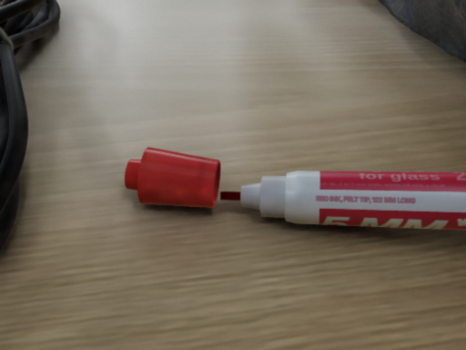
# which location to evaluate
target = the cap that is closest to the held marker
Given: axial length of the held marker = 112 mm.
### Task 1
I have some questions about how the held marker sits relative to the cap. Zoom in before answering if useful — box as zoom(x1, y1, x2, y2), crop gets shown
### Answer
zoom(190, 150, 330, 290)
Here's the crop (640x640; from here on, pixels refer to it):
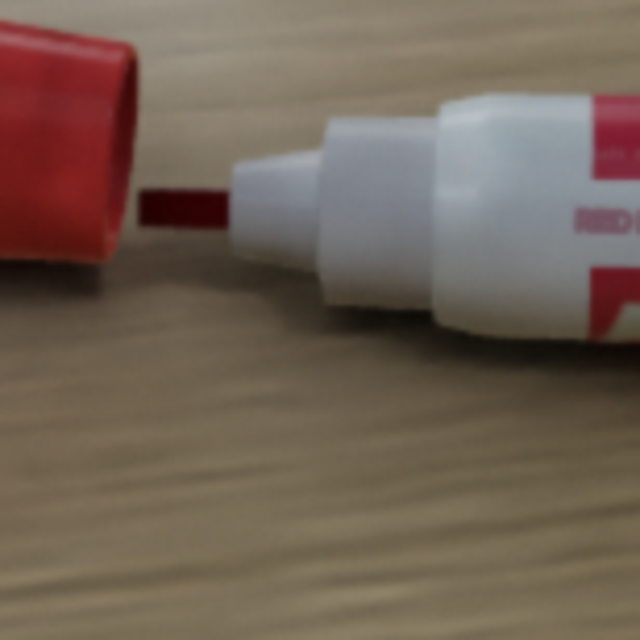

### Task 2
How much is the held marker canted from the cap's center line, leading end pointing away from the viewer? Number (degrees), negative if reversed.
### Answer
3

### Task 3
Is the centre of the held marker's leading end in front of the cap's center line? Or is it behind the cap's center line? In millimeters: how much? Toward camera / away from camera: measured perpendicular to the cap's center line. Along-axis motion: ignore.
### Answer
Unclear from this view: probably between 2.0 mm in front and 9.0 mm behind. I'd look again from closer, or from another side.

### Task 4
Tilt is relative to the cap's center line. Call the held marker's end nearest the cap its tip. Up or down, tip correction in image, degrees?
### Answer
Up 5°

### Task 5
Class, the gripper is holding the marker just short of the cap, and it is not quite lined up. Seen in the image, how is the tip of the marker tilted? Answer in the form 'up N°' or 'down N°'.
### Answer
down 5°

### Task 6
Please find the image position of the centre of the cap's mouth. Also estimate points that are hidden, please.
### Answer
x=121, y=153

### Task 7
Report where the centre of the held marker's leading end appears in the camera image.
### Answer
x=141, y=207

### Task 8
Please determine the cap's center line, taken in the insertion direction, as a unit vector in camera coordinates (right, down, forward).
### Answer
[-0.99, -0.11, 0.09]

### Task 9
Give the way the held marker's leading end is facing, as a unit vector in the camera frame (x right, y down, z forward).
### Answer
[-0.99, -0.02, 0.14]

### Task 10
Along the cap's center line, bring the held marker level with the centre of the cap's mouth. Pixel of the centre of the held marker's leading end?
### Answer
x=115, y=204

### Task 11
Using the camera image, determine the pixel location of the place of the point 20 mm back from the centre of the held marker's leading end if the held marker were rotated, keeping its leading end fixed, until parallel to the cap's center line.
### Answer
x=428, y=241

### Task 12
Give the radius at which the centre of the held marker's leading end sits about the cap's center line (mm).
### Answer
3.5 mm
